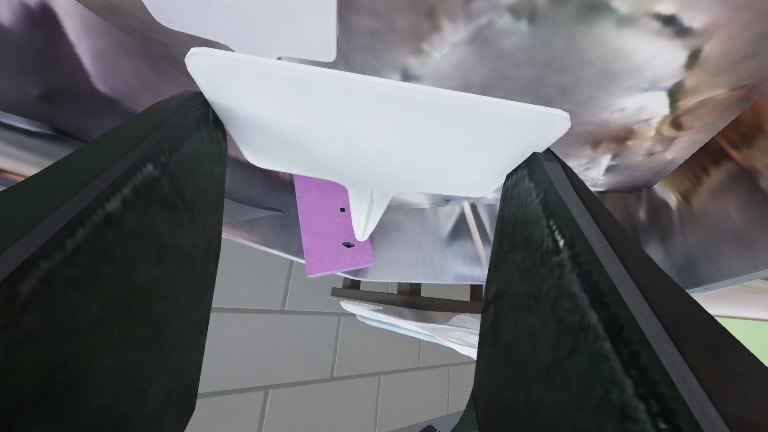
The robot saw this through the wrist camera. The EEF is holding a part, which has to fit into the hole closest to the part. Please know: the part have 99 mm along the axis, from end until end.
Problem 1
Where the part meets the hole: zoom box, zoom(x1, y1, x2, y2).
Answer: zoom(300, 190, 400, 290)
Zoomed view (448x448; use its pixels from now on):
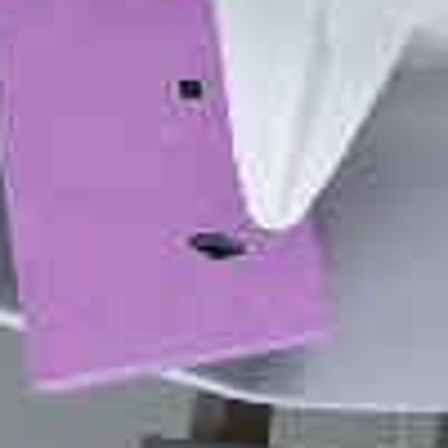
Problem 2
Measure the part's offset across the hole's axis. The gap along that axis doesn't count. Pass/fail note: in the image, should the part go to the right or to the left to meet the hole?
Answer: To the left
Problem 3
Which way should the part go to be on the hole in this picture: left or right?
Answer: left
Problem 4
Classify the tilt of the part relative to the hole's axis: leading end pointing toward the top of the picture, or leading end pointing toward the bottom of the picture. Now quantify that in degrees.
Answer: 4° down
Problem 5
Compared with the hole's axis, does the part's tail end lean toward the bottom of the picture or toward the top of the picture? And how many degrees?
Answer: 4° up
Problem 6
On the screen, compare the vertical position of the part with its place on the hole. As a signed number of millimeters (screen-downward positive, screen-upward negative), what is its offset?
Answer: +1.2 mm
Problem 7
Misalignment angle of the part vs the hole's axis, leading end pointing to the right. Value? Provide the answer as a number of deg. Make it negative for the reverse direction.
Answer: -1
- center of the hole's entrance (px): [218, 244]
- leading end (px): [272, 224]
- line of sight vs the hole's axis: 9°
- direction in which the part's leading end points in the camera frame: [-0.13, 0.33, 0.94]
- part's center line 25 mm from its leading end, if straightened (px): [282, 177]
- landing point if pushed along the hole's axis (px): [265, 255]
